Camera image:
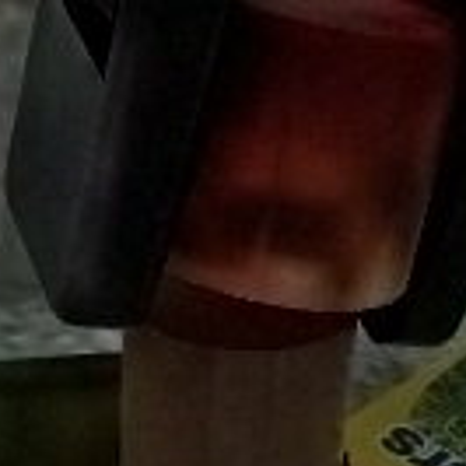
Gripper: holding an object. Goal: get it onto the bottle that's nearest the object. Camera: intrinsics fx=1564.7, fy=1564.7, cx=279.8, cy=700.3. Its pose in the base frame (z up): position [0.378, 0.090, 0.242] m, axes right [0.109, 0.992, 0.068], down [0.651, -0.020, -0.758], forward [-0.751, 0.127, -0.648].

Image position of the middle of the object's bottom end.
(261, 247)
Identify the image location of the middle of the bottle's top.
(240, 292)
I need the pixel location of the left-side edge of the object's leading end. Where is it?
(112, 214)
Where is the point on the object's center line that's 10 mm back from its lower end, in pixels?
(287, 130)
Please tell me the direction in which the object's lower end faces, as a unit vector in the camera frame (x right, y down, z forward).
[-0.22, 0.80, 0.56]
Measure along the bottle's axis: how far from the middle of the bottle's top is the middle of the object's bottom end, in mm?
5.6 mm
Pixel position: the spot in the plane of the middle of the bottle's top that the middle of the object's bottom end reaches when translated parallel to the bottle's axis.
(257, 308)
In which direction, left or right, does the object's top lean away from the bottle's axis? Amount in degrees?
8.8° right
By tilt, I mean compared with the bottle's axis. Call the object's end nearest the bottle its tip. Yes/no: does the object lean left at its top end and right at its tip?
no
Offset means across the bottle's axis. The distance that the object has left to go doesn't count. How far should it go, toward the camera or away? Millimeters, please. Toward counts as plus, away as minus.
-2.8 mm
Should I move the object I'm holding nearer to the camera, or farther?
I should move it farther.
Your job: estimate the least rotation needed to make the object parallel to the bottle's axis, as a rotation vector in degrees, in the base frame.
[9, 4, 0]
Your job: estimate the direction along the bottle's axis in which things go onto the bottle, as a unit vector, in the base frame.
[0.00, 0.00, -1.00]
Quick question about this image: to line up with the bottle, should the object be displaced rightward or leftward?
It should be displaced leftward.
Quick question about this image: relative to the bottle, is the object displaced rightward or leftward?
It's displaced rightward.
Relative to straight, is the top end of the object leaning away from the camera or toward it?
It leans 5.5 degrees away from the camera.
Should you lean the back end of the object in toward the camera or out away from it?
toward
